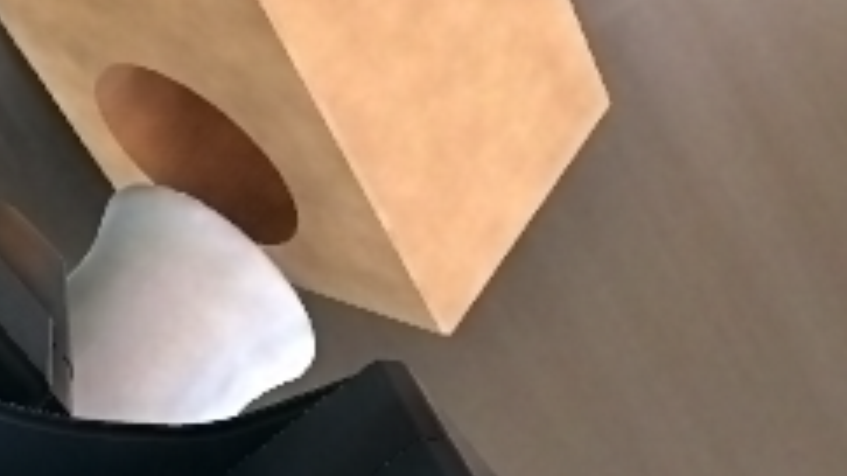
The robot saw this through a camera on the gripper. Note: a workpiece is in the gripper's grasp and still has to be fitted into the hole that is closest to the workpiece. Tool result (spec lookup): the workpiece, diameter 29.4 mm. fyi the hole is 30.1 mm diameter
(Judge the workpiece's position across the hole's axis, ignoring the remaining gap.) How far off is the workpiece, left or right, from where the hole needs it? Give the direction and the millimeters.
10.6 mm right
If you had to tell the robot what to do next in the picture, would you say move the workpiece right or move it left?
I'd say move it left.
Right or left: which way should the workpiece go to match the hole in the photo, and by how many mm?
Left, 10.6 mm
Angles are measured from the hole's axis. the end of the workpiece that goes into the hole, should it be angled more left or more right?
left
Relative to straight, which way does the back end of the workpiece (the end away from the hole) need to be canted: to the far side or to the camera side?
Far side
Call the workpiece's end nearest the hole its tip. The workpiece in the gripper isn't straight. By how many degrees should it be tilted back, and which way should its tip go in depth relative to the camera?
5°, tip toward the camera
